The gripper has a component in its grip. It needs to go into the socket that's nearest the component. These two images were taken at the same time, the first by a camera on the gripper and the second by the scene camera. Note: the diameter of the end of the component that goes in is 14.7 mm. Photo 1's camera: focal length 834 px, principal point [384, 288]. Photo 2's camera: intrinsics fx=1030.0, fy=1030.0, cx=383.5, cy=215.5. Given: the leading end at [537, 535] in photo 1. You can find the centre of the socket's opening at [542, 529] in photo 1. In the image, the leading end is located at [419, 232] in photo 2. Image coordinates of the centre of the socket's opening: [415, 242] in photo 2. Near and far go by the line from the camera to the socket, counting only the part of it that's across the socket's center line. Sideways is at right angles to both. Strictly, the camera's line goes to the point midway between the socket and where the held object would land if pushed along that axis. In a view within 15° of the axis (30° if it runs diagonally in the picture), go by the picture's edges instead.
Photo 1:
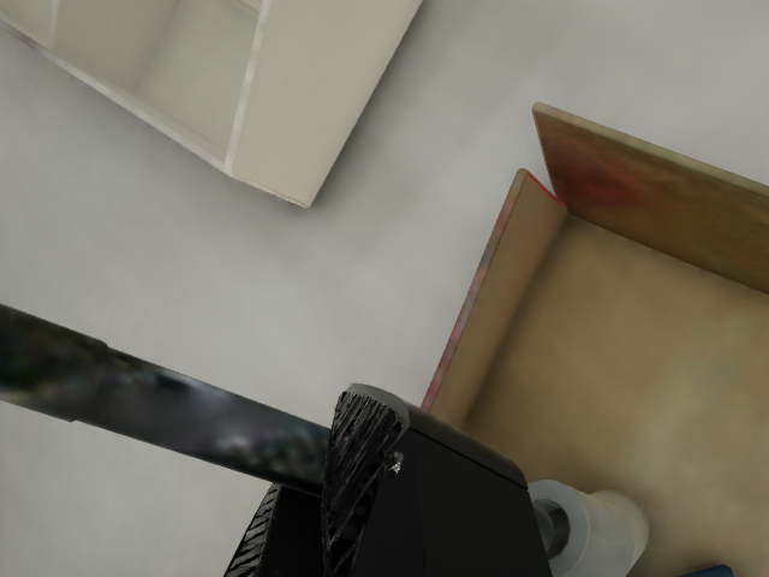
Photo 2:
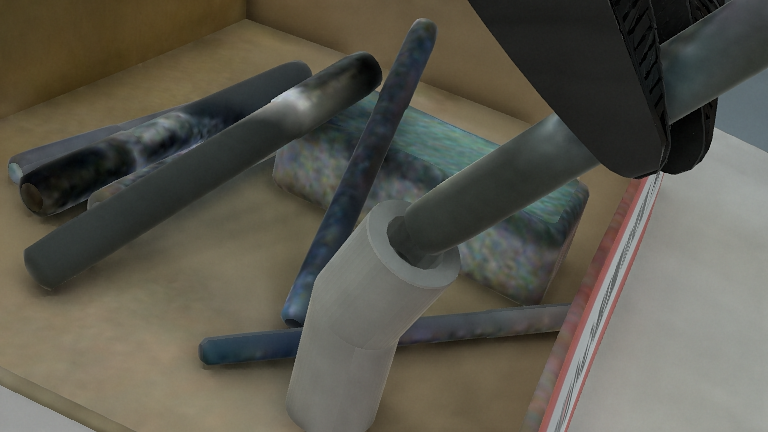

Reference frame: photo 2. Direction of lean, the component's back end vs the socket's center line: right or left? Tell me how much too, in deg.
14.4° right
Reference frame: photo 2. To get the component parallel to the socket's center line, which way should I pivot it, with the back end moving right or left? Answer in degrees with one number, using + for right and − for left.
-14.4
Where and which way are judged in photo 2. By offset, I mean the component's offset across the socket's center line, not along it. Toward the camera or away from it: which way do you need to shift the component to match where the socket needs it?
Toward
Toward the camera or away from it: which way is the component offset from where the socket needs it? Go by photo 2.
Away
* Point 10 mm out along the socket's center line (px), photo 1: [523, 522]
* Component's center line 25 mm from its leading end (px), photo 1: [466, 511]
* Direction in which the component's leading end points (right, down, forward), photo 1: [0.78, 0.38, 0.49]
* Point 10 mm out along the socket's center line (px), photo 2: [437, 217]
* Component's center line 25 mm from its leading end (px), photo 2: [499, 184]
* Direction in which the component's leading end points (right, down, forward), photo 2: [-0.70, 0.44, 0.56]
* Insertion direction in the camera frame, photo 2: [-0.50, 0.60, 0.63]
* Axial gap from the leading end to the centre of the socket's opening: 1.6 mm
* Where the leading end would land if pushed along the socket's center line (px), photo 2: [416, 236]
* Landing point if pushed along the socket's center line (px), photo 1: [540, 537]
